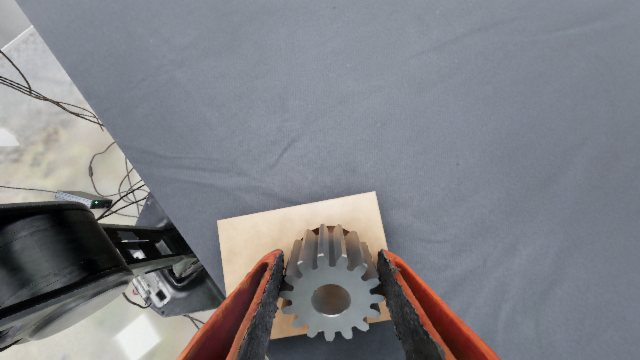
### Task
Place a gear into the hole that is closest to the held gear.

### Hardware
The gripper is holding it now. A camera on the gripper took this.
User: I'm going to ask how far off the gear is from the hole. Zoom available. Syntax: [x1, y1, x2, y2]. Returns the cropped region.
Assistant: [220, 170, 380, 330]
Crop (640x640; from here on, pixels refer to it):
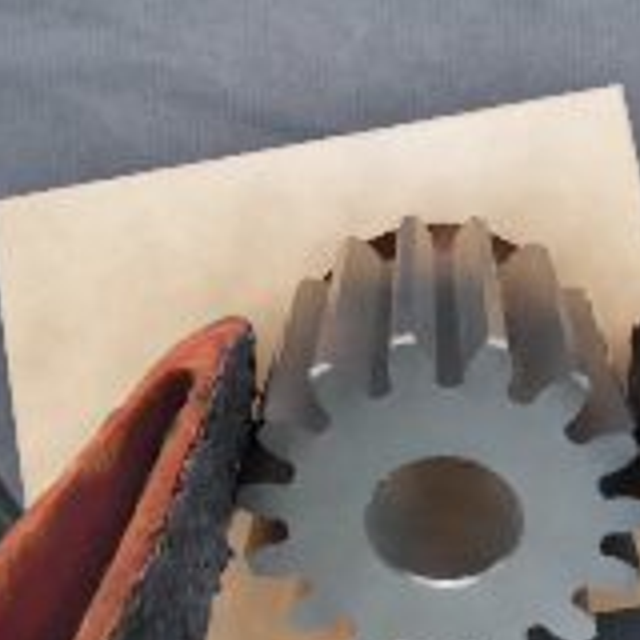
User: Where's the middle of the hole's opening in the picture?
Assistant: (439, 376)
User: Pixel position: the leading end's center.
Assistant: (439, 358)
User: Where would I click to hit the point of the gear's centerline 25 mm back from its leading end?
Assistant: (443, 520)
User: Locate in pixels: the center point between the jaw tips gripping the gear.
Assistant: (439, 390)
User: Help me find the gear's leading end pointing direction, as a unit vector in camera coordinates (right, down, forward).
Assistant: [0.03, -0.24, 0.97]
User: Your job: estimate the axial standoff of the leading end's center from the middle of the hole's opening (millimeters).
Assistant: 10.1 mm
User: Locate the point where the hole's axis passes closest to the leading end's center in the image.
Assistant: (439, 403)
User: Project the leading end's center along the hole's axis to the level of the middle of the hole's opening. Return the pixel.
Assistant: (438, 336)
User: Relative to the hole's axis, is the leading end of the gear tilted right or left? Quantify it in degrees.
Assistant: Left, 1°
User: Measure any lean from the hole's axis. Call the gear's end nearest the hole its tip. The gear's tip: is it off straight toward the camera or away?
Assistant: Toward, by 19°.
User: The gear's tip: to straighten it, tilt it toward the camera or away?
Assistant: Away, by 19°.
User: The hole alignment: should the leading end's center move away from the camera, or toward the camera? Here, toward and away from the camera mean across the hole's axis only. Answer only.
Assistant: Away
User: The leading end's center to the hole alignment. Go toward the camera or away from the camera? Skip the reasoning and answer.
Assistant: Away
